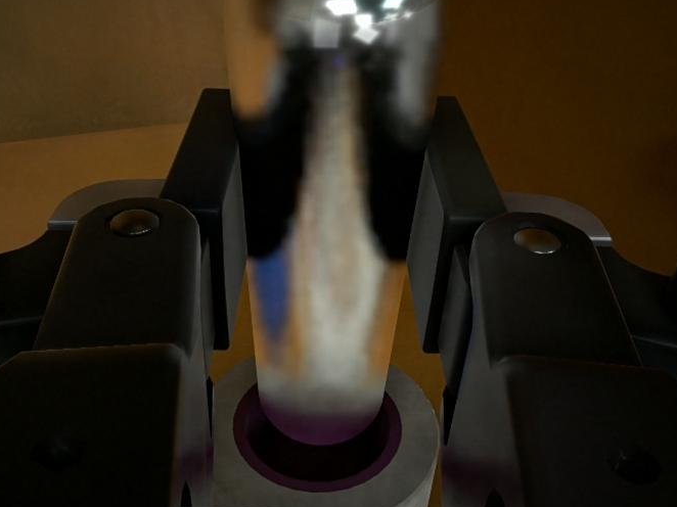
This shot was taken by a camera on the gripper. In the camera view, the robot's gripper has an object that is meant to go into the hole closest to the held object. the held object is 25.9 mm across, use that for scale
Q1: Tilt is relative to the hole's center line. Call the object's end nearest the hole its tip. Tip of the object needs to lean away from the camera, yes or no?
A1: No
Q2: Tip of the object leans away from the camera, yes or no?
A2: Yes
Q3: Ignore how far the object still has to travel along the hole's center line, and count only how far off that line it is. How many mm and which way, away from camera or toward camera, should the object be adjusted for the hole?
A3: 5 mm toward the camera.
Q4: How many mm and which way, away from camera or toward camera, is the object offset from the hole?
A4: 5 mm away from the camera.
